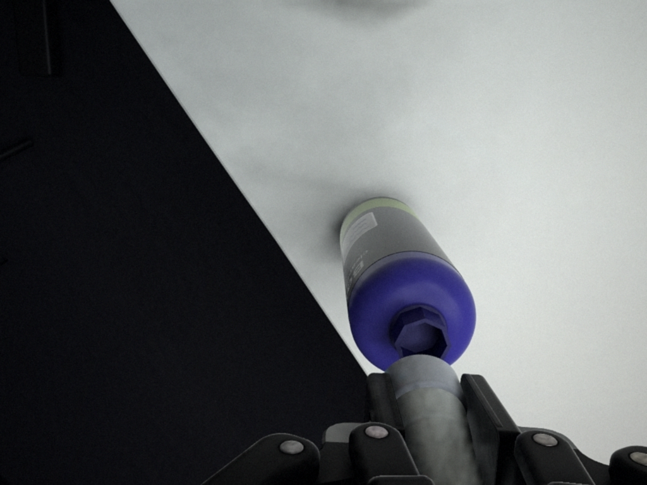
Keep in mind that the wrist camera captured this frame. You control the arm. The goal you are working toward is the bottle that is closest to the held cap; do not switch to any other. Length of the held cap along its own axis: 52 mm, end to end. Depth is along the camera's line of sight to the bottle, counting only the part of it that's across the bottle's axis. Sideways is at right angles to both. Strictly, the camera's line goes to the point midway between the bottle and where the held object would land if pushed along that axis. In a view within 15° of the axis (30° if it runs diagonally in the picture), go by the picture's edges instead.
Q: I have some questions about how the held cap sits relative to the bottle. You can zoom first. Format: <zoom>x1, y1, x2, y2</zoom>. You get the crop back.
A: <zoom>310, 245, 550, 485</zoom>
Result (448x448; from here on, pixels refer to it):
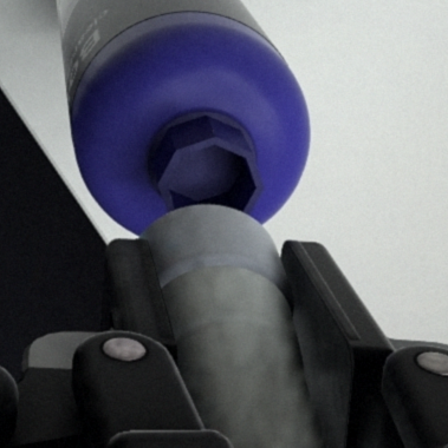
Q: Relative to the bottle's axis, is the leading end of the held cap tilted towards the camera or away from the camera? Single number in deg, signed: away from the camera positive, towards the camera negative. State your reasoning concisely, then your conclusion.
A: If it were straight, the held cap would be seen about 31° from end-on
It's seen about 37° from end-on
Its back end leans 37 - 31 = 6° away from the camera, so its leading end points towards the camera
So: -6
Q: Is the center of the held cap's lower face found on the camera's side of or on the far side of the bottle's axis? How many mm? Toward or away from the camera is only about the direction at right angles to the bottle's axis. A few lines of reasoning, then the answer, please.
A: Leading end at (202, 267), bottle at (211, 185)
Gap along the axis ≈ 23.9 mm
Pushed straight on, it lands at (181, 202)
Its miss has a component of 6.1 px away from the camera
Scale that way ≈ 4.86 px/mm
Offset = 6.1 / 4.86 = 1.3 mm
So: far side, 1.3 mm
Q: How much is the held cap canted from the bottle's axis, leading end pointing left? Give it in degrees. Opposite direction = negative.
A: -3
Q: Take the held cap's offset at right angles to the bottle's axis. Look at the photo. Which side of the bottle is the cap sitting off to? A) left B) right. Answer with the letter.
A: A
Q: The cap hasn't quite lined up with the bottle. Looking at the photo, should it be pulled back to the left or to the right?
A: It should be pulled back to the right.
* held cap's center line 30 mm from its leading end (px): (233, 397)
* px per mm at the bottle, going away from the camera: 4.9
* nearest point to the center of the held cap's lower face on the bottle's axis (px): (235, 249)
